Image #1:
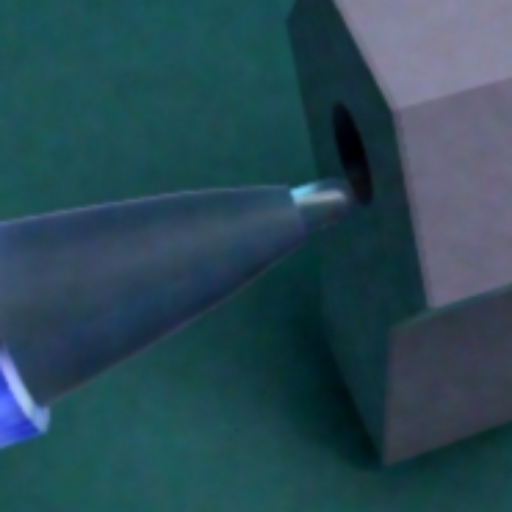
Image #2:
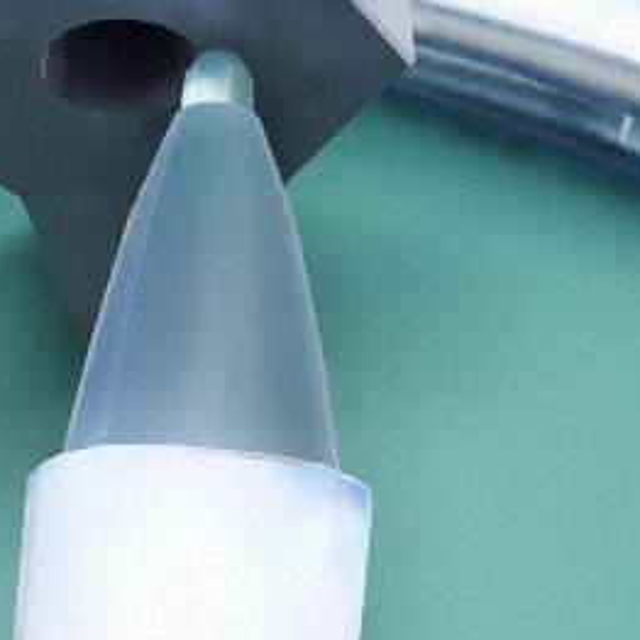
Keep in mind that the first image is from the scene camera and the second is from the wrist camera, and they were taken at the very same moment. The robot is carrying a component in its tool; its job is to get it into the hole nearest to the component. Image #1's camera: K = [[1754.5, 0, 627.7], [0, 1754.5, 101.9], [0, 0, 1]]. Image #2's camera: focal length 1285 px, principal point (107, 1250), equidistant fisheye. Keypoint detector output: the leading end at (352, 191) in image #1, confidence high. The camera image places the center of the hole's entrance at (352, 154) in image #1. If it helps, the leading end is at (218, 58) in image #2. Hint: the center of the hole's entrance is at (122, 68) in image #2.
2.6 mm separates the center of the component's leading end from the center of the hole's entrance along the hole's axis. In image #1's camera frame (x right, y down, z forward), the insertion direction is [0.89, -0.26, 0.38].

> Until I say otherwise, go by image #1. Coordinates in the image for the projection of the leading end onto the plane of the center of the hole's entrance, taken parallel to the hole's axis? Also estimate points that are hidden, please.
(377, 184)
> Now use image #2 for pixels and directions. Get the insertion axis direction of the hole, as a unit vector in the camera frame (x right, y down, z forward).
[0.03, -0.98, -0.18]
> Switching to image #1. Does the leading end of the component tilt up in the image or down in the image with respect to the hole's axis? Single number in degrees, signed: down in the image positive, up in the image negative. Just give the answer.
-5
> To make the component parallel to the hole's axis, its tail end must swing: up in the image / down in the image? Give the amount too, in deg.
up, 5°
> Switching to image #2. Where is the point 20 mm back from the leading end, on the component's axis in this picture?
(217, 303)
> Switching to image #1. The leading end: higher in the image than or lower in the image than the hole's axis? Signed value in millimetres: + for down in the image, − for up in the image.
3
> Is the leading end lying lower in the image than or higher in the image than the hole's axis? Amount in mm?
lower, 3 mm
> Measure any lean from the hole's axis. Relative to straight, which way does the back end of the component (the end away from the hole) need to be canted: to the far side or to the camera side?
Camera side
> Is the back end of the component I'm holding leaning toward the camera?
No.
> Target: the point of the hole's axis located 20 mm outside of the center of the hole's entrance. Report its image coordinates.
(153, 212)
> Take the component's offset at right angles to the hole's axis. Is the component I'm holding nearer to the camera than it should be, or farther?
It's nearer than it should be.
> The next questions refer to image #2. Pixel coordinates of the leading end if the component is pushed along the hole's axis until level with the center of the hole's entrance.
(218, 34)
